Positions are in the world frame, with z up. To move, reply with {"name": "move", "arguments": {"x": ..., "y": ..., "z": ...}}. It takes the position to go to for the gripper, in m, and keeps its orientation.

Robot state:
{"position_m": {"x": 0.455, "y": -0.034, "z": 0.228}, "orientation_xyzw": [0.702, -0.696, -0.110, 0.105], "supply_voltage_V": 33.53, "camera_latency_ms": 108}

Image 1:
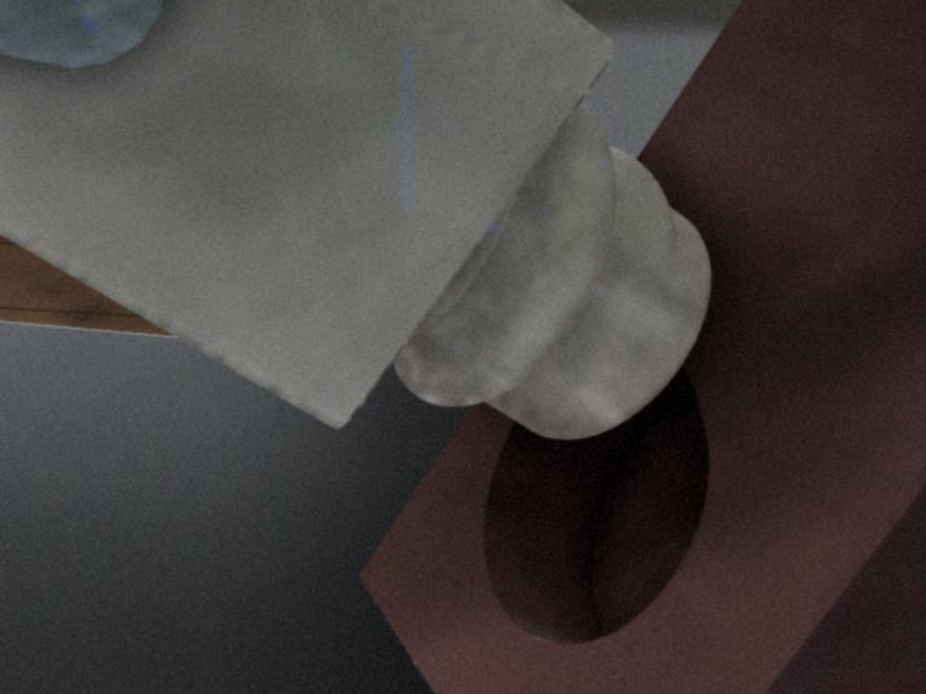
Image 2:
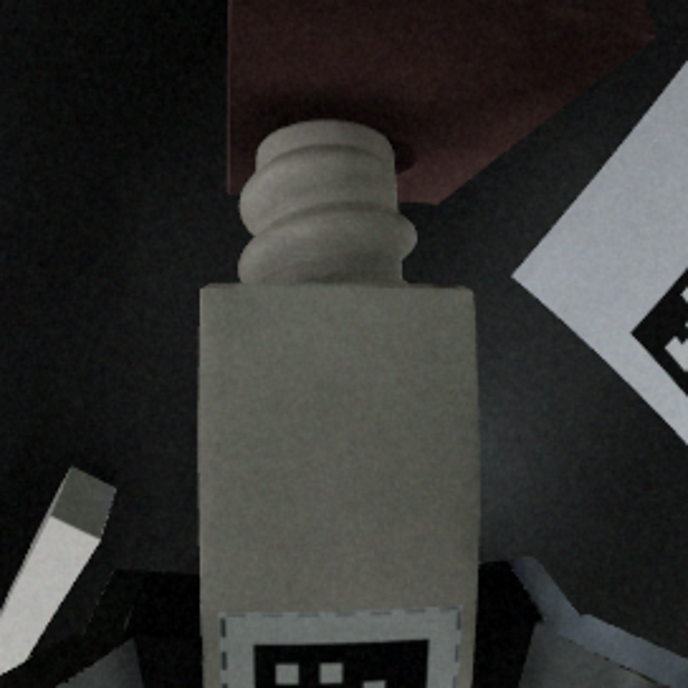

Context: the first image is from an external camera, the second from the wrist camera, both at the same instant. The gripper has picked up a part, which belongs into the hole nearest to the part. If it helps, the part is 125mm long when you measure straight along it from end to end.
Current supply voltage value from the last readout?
33.53 V
